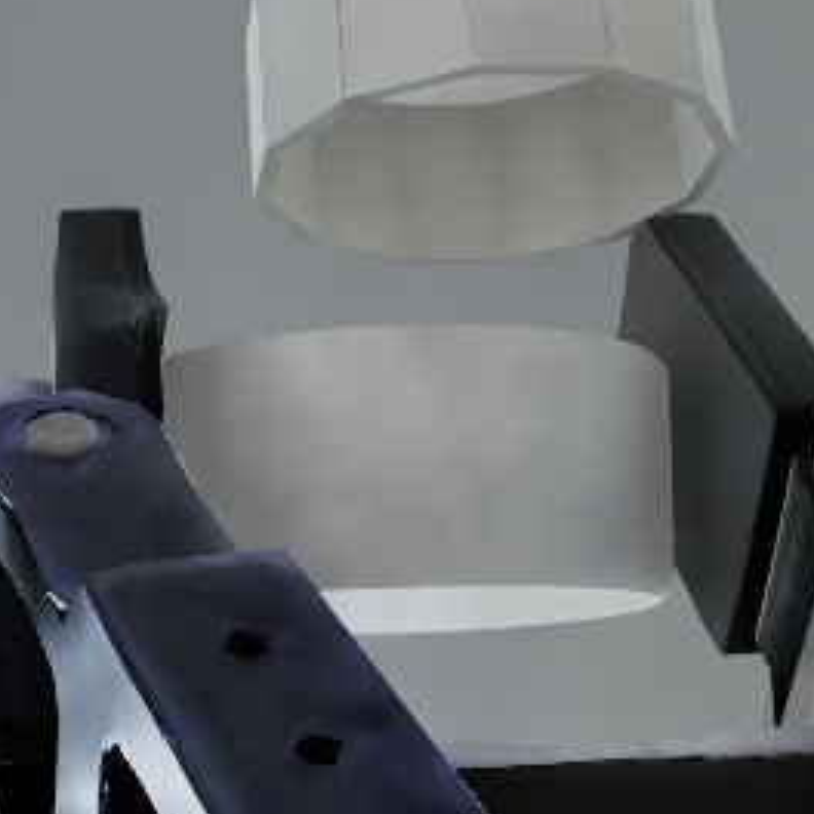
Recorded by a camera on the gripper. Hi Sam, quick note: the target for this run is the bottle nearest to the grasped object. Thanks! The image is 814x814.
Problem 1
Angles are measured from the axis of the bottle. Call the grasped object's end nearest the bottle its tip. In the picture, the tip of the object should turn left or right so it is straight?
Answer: left

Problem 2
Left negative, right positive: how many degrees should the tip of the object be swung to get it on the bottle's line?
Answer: -2°

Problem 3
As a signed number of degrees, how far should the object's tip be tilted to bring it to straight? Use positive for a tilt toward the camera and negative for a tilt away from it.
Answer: -6°

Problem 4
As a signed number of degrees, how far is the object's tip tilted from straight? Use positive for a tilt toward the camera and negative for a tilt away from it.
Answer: +6°

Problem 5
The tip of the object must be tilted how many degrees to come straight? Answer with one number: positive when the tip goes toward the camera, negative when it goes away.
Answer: -6°

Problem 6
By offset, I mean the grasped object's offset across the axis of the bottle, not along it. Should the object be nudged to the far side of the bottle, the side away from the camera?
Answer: No

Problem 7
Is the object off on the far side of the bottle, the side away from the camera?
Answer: Yes

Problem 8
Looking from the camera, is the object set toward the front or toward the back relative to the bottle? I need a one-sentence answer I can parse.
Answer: It is set toward the back.

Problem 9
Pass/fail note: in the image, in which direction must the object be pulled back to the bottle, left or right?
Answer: Right
